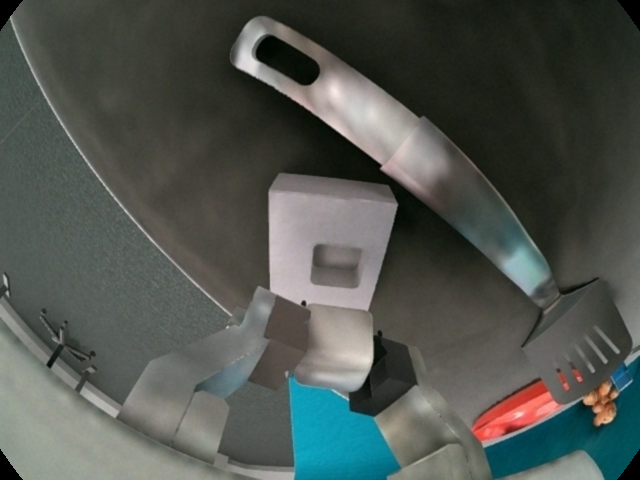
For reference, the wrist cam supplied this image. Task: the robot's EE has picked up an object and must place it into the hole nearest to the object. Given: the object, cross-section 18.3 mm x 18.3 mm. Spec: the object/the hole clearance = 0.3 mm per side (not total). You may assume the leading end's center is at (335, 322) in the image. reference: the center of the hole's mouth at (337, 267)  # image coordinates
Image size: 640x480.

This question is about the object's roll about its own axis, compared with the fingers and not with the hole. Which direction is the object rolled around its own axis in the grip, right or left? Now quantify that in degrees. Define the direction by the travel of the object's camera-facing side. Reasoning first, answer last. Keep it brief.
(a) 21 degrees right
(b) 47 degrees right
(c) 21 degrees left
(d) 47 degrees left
Across its leading end, its midline runs from (305, 317) to (366, 325)
Square in the fingers, that would run from (307, 310) to (362, 331)
So it's rolled about 21° left
Answer: c
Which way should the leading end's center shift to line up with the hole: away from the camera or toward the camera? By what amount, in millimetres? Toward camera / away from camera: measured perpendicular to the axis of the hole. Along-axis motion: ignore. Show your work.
Leading end at (335, 322), hole at (337, 267)
Gap along the axis ≈ 25.4 mm
Pushed straight in, it lands at (336, 267)
Its miss has a component of 0.7 px toward the camera
Scale that way ≈ 2.19 px/mm
Offset = 0.7 / 2.19 = 0.3 mm
Answer: Away, 0.3 mm
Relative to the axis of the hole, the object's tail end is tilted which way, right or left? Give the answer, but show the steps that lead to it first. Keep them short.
Leading end at (335, 322)
10 mm back along its center line: (332, 351)
If it were straight, that would be at (335, 351)
The difference has a component of 2.6 px left
At about 3.87 px/mm, that's 2.6 / 3.87 = 0.7 mm
Its tail end leans asin(0.7 / 10) = 4° that way, so its leading end points right
Answer: Left
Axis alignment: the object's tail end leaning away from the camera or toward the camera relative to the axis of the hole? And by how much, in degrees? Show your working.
Leading end at (335, 322)
10 mm back along its center line: (332, 351)
If it were straight, that would be at (335, 351)
The difference has a component of 0.5 px away from the camera
At about 2.07 px/mm, that's 0.5 / 2.07 = 0.2 mm
Its tail end leans asin(0.2 / 10) = 1° that way, so its leading end points toward the camera
Answer: Away, 1 degree
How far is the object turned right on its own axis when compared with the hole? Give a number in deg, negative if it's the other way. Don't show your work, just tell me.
-1
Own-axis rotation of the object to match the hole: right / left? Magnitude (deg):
Right, 1 degree
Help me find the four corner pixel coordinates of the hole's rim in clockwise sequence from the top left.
(313, 242), (368, 248), (358, 289), (309, 284)
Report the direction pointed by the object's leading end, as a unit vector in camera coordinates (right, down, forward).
[0.12, -0.55, 0.82]
